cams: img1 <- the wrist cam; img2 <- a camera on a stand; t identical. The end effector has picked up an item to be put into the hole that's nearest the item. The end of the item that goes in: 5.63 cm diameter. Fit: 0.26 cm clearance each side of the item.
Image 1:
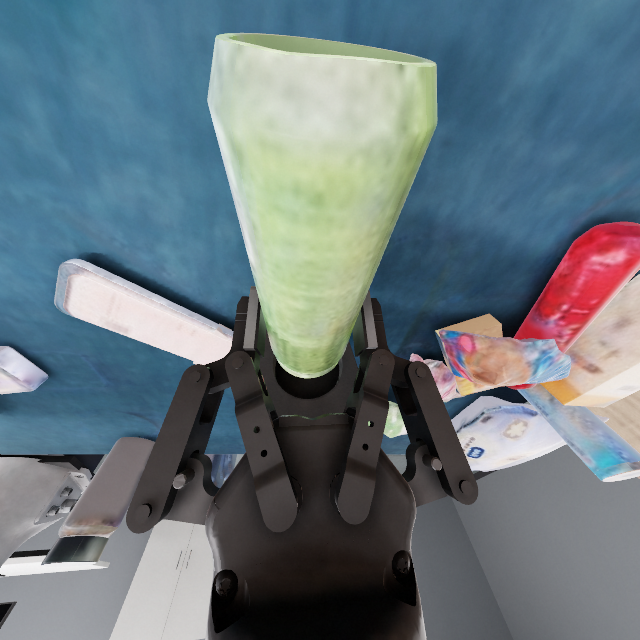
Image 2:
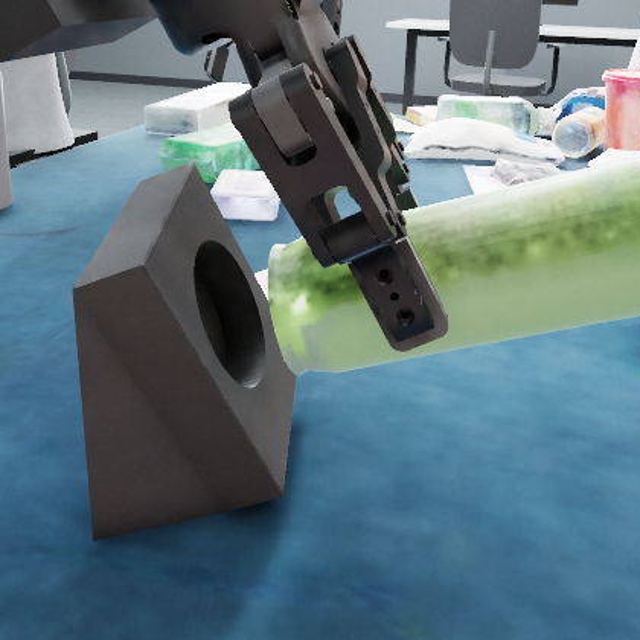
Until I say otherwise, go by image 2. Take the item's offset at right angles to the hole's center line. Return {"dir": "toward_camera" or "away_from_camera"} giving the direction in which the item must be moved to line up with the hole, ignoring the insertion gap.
{"dir": "toward_camera"}
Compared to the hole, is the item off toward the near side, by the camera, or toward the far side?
Toward the far side, 2.1 mm.
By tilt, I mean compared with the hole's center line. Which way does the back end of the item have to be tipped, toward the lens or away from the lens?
Toward the lens
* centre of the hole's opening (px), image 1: (308, 362)
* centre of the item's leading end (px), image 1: (308, 346)
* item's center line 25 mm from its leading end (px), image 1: (309, 330)
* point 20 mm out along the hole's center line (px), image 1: (308, 354)
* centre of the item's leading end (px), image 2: (287, 309)
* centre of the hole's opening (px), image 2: (232, 312)
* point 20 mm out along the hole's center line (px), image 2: (277, 297)
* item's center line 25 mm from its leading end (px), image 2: (347, 297)
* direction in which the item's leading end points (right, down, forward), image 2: [-0.96, 0.22, 0.17]
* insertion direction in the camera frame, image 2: [-0.93, 0.32, 0.19]
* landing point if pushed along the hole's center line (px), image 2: (238, 325)
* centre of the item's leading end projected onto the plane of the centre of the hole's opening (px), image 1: (307, 355)
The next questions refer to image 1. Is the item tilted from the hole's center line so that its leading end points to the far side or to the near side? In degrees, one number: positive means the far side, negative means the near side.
-7
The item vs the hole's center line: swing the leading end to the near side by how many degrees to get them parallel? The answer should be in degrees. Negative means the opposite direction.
-7
